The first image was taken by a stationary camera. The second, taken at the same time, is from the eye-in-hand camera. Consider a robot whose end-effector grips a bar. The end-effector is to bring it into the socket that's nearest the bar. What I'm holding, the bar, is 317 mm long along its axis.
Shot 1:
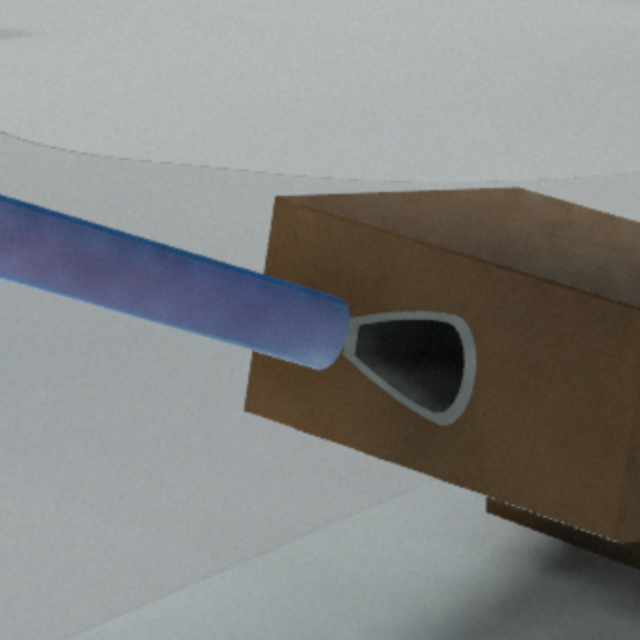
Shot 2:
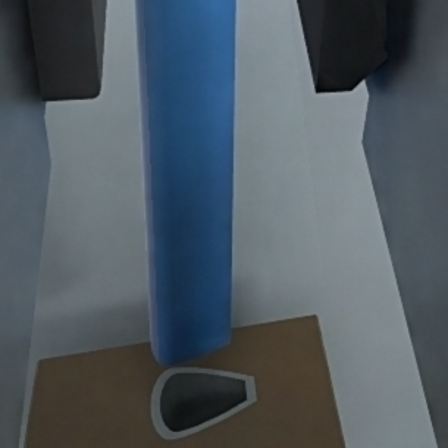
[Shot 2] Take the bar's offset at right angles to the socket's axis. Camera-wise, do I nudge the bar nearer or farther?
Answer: farther

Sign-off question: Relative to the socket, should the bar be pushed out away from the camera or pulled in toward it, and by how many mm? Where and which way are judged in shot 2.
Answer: Out away from the camera, 4 mm

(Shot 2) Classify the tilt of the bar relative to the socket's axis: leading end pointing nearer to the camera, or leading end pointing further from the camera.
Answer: further

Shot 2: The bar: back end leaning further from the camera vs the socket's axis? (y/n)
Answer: no
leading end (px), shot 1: (303, 324)
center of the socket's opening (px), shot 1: (409, 357)
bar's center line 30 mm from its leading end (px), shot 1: (87, 260)
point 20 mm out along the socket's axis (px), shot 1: (279, 367)
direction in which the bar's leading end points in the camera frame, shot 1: [0.68, 0.21, 0.71]
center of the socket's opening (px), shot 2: (203, 397)
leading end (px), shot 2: (190, 337)
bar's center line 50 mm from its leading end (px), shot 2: (186, 118)
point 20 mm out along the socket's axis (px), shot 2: (188, 298)
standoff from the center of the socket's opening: 17 mm
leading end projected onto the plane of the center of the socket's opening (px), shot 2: (203, 425)
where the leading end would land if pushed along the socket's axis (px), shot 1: (417, 316)
